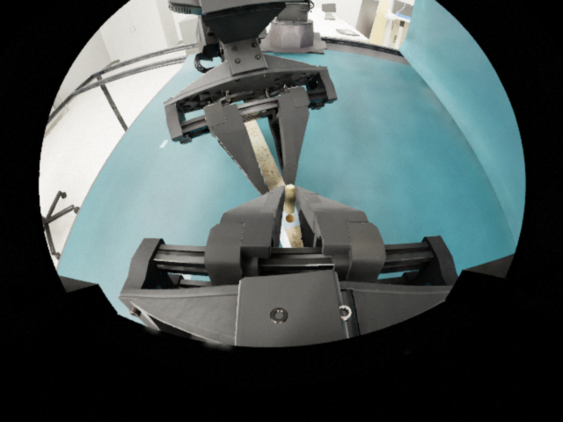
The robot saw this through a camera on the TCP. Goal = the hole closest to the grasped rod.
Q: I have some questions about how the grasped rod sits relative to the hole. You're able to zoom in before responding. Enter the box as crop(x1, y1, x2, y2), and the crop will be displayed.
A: crop(230, 150, 330, 250)
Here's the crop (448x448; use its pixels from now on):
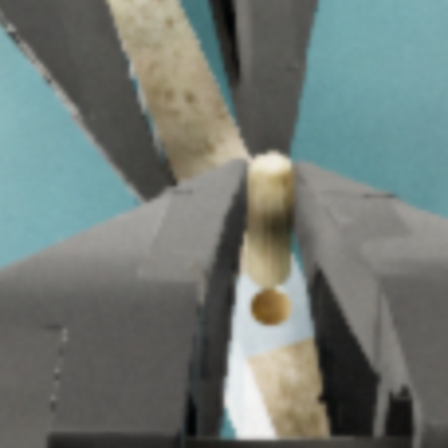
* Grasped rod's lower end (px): (268, 277)
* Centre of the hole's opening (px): (270, 307)
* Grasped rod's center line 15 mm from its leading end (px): (270, 211)
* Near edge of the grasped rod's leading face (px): (268, 292)
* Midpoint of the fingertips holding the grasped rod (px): (271, 172)
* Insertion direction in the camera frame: [0.02, 0.51, 0.86]
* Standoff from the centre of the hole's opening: 10 mm
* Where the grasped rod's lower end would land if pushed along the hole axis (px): (268, 304)
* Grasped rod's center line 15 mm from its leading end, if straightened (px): (269, 232)

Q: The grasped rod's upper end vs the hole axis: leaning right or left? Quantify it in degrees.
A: 0 deg

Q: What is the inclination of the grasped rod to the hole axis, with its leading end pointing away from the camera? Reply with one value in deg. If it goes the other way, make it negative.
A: -18
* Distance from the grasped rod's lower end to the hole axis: 1 mm
